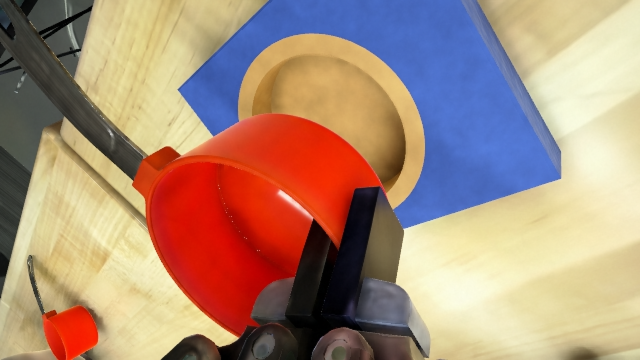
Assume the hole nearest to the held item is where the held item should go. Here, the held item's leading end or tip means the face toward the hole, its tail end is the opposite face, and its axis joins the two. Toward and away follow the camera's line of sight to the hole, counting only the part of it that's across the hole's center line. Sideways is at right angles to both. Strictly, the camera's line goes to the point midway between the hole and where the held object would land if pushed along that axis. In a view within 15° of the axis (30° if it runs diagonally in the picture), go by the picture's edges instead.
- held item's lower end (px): [298, 203]
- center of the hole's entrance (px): [323, 138]
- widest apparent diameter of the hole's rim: 170 px
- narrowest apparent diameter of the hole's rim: 136 px
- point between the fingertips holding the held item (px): [364, 210]
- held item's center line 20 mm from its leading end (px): [269, 237]
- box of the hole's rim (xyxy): [251, 53, 405, 207]
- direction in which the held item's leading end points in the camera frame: [0.43, -0.49, 0.76]
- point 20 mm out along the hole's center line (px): [301, 159]
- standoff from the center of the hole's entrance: 4.1 cm
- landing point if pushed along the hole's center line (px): [343, 151]
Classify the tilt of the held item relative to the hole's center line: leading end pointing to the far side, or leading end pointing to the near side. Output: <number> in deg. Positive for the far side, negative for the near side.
1
